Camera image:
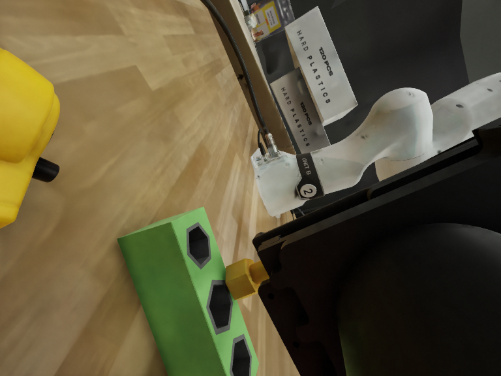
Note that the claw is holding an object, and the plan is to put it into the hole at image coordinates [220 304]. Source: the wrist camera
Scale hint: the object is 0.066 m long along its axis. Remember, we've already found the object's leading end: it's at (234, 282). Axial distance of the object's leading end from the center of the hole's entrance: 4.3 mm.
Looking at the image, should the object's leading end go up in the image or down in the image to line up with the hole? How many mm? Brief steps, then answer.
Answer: Leading end at (234, 282), hole at (220, 304)
Gap along the axis ≈ 4.3 mm
Pushed straight in, it lands at (229, 283)
Its miss has a component of 19.1 px up in the image
Scale that way ≈ 1.46 px/mm
Offset = 19.1 / 1.46 = 13.1 mm
Answer: 13.1 mm down

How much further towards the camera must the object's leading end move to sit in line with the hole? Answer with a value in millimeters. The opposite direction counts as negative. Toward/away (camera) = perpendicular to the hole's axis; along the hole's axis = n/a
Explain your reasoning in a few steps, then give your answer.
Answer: Leading end at (234, 282), hole at (220, 304)
Gap along the axis ≈ 4.3 mm
Pushed straight in, it lands at (229, 283)
Its miss has a component of 11.0 px farther from the camera
Scale that way ≈ 0.63 px/mm
Offset = 11.0 / 0.63 = 17.5 mm
Answer: 17.5

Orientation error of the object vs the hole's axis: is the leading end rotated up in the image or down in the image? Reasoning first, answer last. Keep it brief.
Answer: Leading end at (234, 282)
20 mm back along its center line: (256, 273)
If it were straight, that would be at (257, 278)
The difference has a component of 4.6 px up in the image
At about 1.4 px/mm, that's 4.6 / 1.4 = 3.3 mm
Its rear end leans asin(3.3 / 20) = 9° that way, so its leading end points down in the image
Answer: Down
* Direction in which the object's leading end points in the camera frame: [-0.86, 0.45, 0.23]
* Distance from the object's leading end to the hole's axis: 21.7 mm
